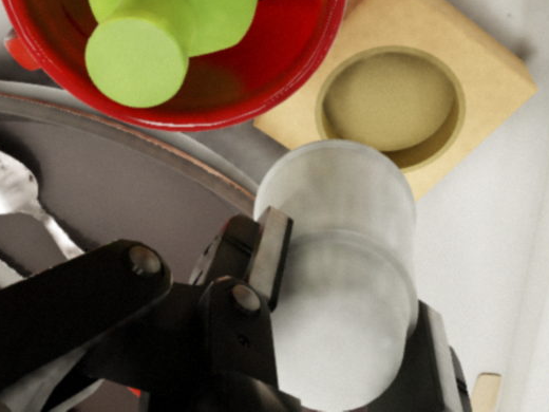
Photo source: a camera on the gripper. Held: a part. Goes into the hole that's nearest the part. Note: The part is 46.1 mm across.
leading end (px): [334, 214]
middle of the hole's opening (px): [389, 113]
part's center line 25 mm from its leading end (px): [333, 254]
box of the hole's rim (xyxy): [321, 52, 459, 169]
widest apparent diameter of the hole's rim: 138 px
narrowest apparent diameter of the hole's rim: 117 px
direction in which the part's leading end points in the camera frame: [0.07, -0.26, 0.96]
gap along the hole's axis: 65 mm
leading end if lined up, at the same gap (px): [406, 228]
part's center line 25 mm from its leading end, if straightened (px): [335, 276]
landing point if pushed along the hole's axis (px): [333, 102]

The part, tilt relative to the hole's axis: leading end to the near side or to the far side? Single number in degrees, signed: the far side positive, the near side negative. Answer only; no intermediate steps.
15

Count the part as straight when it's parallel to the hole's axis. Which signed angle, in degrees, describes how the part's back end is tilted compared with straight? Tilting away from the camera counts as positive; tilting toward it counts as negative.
-15°

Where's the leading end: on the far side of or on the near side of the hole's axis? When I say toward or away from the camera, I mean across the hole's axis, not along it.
near side
